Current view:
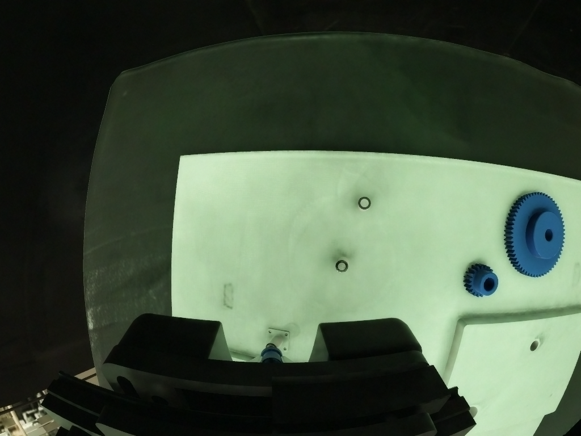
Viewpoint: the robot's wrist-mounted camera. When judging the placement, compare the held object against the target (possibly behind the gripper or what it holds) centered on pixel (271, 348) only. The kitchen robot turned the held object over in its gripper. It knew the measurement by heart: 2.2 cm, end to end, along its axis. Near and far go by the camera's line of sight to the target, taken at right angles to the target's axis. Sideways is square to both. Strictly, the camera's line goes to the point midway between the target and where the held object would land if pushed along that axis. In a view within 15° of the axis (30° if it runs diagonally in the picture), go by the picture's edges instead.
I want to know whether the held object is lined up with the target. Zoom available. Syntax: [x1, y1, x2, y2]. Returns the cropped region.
[220, 310, 320, 410]
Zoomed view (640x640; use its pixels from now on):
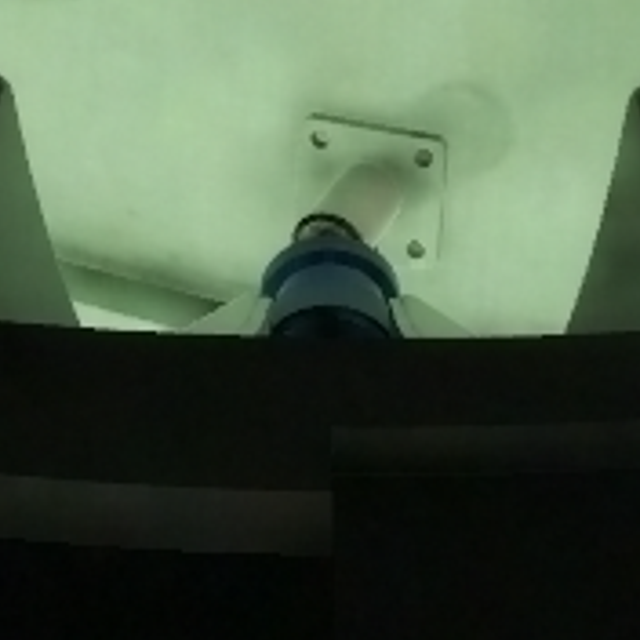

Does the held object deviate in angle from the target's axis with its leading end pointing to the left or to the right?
Left

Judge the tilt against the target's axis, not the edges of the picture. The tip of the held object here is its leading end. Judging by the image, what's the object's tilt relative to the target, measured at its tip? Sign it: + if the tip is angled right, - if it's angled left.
-15°

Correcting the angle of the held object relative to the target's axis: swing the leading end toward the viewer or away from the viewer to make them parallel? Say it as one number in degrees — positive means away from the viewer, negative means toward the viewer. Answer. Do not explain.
-10

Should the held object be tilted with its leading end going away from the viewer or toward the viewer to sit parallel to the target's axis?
Toward

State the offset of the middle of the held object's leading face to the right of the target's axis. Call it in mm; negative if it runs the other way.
3.1
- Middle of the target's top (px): (327, 248)
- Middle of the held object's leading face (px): (330, 292)
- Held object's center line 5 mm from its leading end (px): (330, 315)
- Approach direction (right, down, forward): [0.25, 0.04, 0.97]
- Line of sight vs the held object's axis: 29 degrees
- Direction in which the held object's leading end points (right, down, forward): [-0.06, 0.05, 1.00]
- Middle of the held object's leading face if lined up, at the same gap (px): (296, 287)
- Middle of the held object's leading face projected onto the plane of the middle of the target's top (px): (358, 253)
